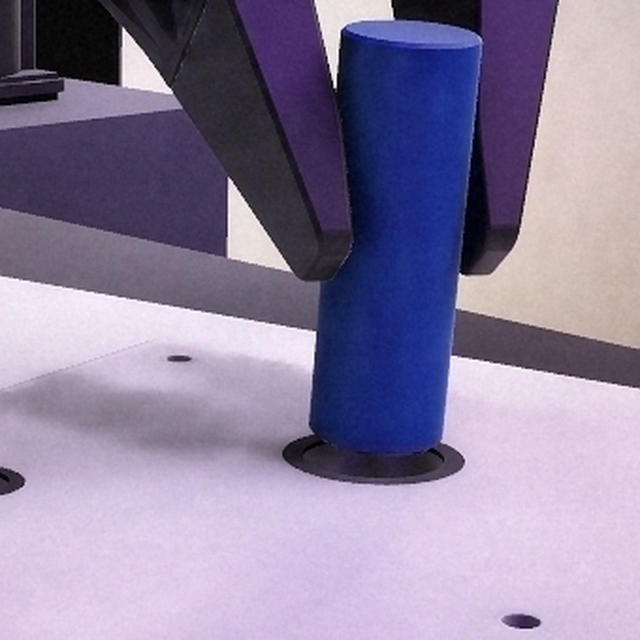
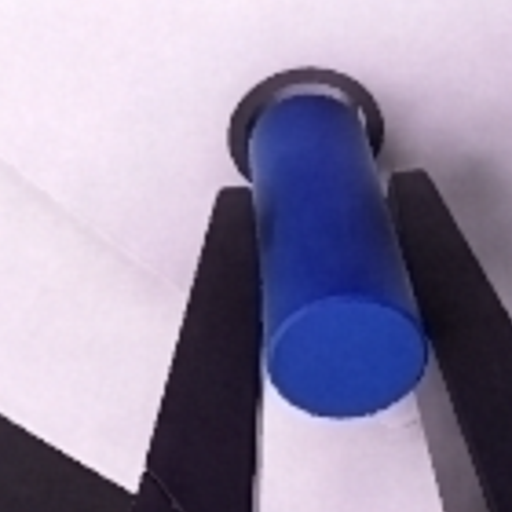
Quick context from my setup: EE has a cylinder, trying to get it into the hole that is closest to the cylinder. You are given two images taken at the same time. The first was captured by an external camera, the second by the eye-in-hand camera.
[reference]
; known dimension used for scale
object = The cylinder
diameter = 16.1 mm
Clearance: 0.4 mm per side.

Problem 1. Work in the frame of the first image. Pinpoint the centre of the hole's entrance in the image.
(373, 456)

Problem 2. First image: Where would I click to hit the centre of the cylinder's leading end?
(375, 433)

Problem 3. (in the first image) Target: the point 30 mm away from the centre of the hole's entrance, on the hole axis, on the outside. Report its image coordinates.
(381, 213)

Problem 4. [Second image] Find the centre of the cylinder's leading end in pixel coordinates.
(308, 144)

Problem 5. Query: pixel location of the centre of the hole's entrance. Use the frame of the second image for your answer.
(306, 136)

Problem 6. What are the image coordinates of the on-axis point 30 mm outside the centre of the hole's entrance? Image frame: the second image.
(333, 265)

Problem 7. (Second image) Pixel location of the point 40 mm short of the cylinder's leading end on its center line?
(338, 310)

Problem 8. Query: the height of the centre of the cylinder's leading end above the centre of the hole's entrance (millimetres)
3.1 mm

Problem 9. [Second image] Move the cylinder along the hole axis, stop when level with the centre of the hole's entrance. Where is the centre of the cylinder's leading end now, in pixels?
(306, 133)

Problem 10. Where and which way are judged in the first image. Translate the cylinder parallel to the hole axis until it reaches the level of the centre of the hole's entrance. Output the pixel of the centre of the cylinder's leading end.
(374, 457)

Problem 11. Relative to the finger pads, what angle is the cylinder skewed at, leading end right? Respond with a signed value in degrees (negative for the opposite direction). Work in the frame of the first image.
-1

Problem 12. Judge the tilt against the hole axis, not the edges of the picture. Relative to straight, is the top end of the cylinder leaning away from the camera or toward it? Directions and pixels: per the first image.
It leans 4 degrees toward the camera.

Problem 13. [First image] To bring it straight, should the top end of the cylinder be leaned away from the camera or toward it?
Lean it 4 degrees away from the camera.

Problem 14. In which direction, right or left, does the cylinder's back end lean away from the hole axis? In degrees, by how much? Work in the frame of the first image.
Right, 3 degrees

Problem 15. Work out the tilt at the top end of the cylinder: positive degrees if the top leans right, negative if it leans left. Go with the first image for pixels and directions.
+3°
